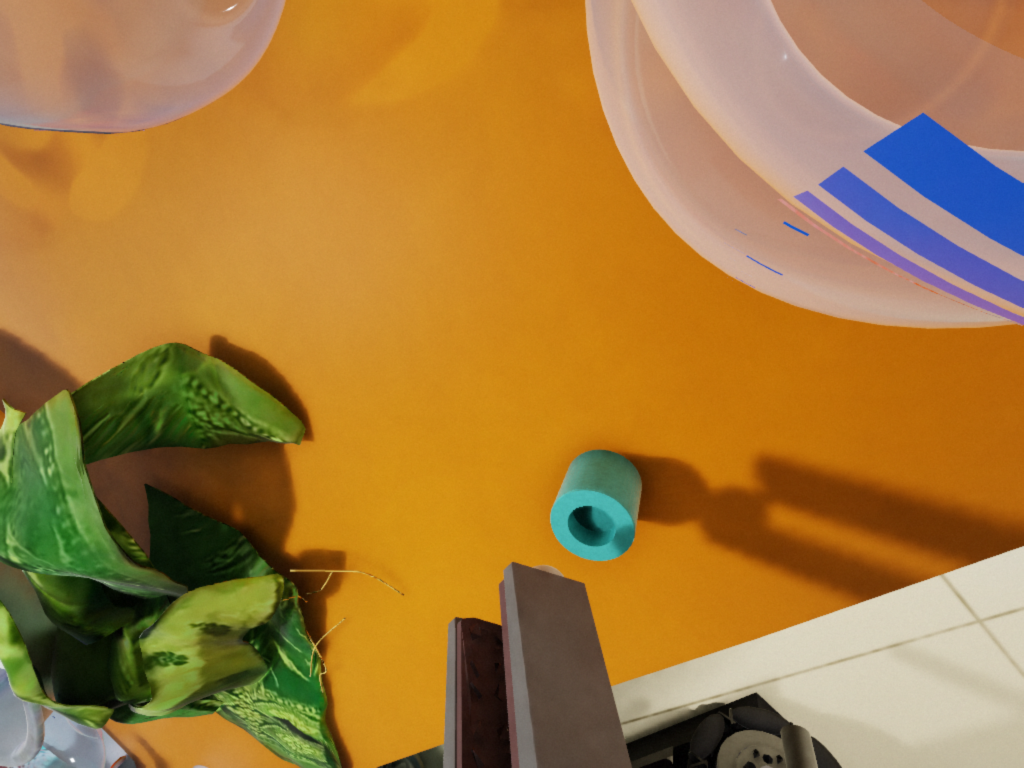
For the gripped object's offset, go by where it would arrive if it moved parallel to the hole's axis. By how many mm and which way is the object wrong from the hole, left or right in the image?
6.8 mm left

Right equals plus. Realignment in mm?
6.8 mm

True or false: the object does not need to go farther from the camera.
True
